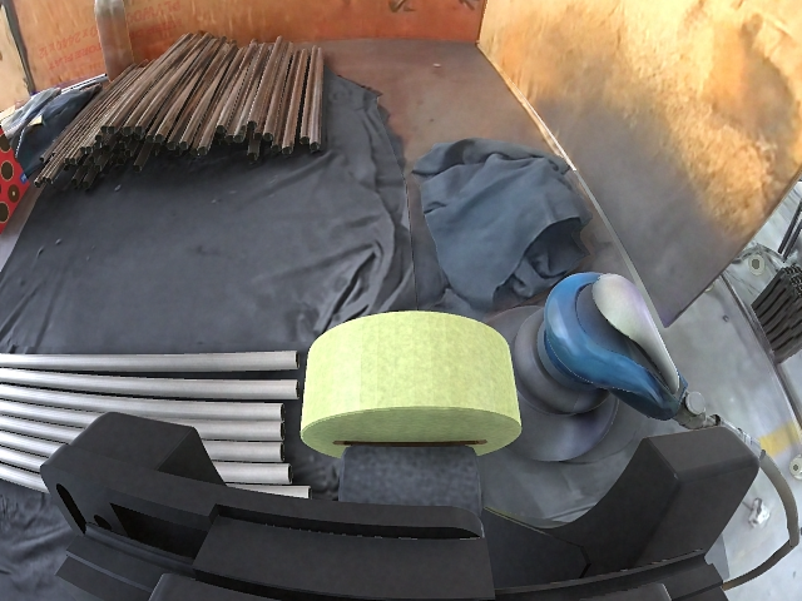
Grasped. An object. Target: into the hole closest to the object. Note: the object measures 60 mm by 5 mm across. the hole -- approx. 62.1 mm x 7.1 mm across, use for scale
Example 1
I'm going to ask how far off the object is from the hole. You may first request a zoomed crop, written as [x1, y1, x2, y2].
[270, 340, 510, 580]
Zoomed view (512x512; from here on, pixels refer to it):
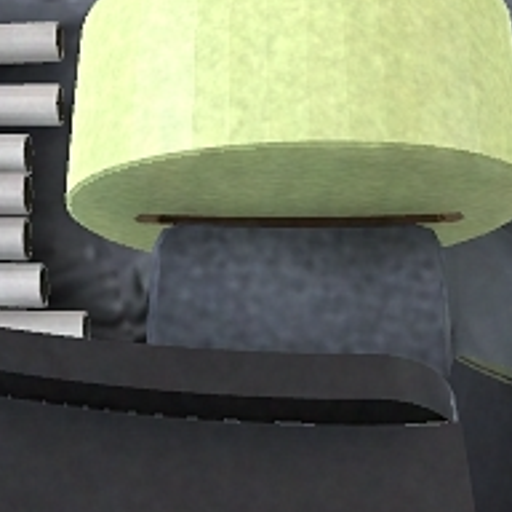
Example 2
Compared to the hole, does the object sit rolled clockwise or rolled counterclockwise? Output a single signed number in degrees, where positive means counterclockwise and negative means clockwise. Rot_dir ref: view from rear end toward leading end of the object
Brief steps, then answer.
Across its leading end, its midline runs from [166, 220] to [429, 221]
Matched to the hole, that would run from [166, 218] to [428, 223]
So it's rolled about 3° counterclockwise
Final answer: 3
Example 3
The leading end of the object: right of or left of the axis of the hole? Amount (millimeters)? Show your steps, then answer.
Leading end at [298, 223], hole at [302, 221]
Gap along the axis ≈ 0.5 mm
Pushed straight in, it lands at [298, 221]
Its miss has a component of 3.2 px left
Scale that way ≈ 4.81 px/mm
Offset = 3.2 / 4.81 = 0.7 mm
Final answer: Left, 0.7 mm
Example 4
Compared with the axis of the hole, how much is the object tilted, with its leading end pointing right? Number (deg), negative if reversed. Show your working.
Leading end at [298, 223]
20 mm back along its center line: [299, 315]
If it were straight, that would be at [301, 317]
The difference has a component of 1.4 px left
At about 5.04 px/mm, that's 1.4 / 5.04 = 0.3 mm
Its rear end leans asin(0.3 / 20) = 1° that way, so its leading end points right
Final answer: 1
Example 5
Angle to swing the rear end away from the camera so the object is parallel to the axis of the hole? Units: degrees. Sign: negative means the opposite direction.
7
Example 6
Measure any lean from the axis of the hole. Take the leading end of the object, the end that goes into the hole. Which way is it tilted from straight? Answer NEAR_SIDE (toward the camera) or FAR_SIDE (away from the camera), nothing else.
FAR_SIDE
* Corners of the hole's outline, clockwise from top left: [152, 214], [451, 213], [443, 222], [154, 223]
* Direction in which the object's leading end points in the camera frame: [0.00, -0.74, 0.67]
